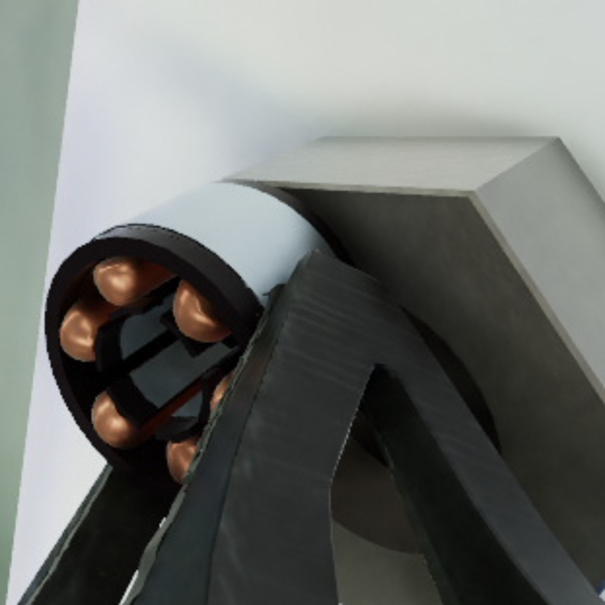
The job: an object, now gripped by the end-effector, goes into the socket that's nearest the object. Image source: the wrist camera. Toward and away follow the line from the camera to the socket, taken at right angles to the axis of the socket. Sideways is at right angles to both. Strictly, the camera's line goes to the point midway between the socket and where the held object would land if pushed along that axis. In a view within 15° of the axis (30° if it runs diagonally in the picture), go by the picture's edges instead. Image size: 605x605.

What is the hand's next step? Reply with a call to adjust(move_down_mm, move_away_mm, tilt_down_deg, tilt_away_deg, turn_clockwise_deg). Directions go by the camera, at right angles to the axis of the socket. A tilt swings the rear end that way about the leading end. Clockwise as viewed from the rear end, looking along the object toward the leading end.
adjust(21.4, -1.3, -4, 5, 0)

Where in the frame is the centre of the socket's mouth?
(361, 419)

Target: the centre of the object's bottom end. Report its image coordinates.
(254, 297)

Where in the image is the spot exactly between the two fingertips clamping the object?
(247, 367)

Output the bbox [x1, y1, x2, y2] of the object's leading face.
[156, 179, 369, 411]

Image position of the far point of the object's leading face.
(187, 353)

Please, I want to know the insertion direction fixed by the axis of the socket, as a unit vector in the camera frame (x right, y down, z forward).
[0.68, -0.25, 0.69]

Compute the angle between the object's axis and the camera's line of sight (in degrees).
41

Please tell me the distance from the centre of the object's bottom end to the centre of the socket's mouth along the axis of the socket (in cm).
0.21

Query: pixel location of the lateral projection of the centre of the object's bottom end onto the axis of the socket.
(353, 426)

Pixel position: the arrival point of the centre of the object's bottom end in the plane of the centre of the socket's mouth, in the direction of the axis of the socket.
(263, 292)
